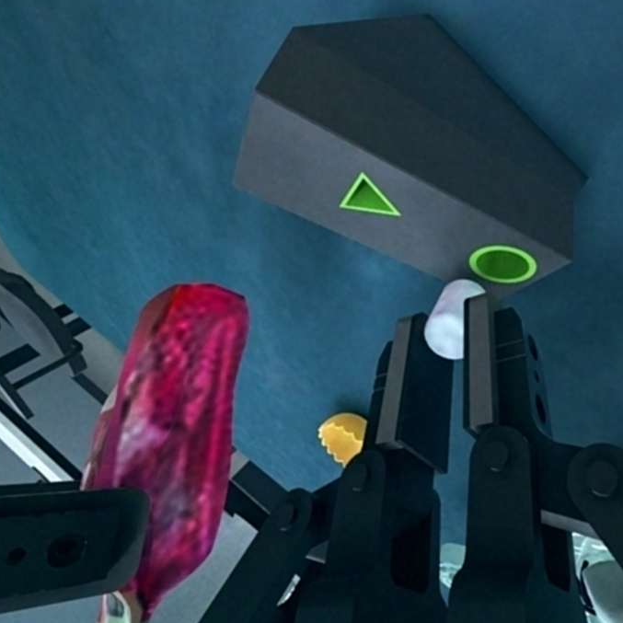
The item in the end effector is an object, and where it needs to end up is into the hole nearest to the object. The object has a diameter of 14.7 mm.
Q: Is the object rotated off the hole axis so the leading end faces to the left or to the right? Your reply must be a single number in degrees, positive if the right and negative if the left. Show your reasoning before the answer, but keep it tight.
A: Leading end at (465, 299)
20 mm back along its center line: (450, 336)
If it were straight, that would be at (455, 361)
The difference has a component of 6.9 px to the left
At about 3.62 px/mm, that's 6.9 / 3.62 = 1.9 mm
Its back end leans asin(1.9 / 20) = 5° that way, so its leading end points to the right
Answer: 5
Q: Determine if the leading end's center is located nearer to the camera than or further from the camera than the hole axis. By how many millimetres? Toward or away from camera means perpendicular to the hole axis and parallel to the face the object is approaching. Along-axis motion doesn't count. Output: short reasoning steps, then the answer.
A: Leading end at (465, 299), hole at (502, 265)
Gap along the axis ≈ 7.5 mm
Pushed straight in, it lands at (468, 278)
Its miss has a component of 17.7 px further from the camera
Scale that way ≈ 1.71 px/mm
Offset = 17.7 / 1.71 = 10.4 mm
Answer: further, 10.4 mm
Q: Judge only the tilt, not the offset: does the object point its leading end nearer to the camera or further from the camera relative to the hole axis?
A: further
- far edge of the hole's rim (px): (499, 278)
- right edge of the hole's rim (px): (529, 269)
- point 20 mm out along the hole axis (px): (495, 327)
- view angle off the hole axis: 57°
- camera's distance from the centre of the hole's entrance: 12.9 cm
